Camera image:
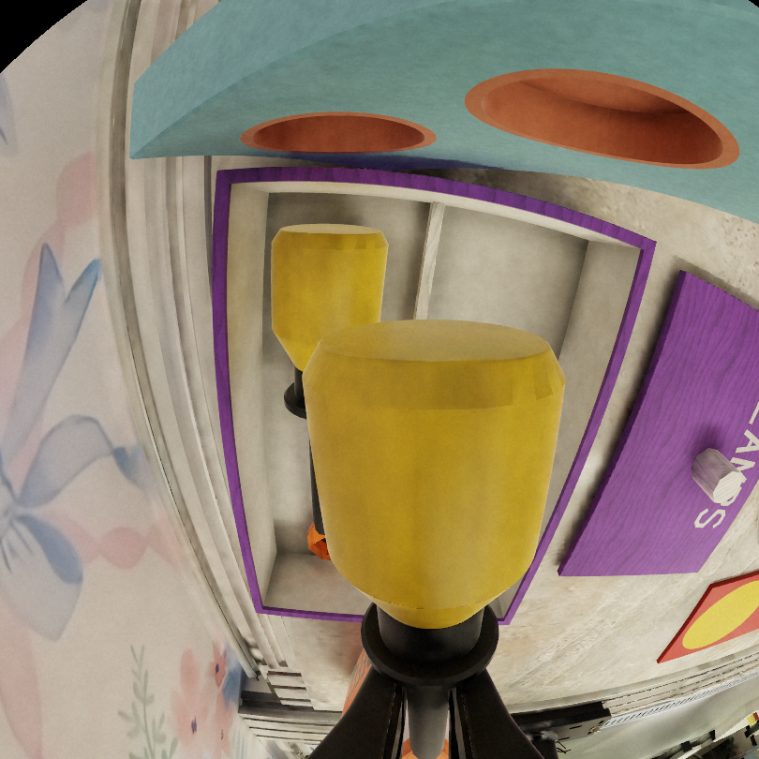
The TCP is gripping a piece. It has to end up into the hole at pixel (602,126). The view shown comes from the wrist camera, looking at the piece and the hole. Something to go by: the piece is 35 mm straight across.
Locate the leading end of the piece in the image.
(434, 334)

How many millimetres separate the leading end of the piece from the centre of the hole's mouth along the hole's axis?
36.0 mm

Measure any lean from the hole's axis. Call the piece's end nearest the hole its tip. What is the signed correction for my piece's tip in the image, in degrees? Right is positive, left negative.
5.1°

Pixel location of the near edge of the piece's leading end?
(398, 363)

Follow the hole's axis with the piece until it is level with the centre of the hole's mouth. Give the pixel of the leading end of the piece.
(456, 70)

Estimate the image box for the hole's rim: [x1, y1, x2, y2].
[481, 77, 723, 164]

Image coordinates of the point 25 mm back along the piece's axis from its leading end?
(432, 495)

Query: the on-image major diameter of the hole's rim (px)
246 px

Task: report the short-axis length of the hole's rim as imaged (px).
71 px

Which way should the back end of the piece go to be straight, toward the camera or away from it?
Away from the camera, by 3.1°.

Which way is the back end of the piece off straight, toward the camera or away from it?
Toward the camera, by 3.1°.

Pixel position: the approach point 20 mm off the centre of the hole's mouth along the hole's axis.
(589, 241)

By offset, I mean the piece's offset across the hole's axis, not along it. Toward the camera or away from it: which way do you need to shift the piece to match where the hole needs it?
Away

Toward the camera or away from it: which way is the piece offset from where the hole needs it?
Toward

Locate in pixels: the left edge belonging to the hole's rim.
(481, 108)

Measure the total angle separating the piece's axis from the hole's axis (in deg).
6.0°
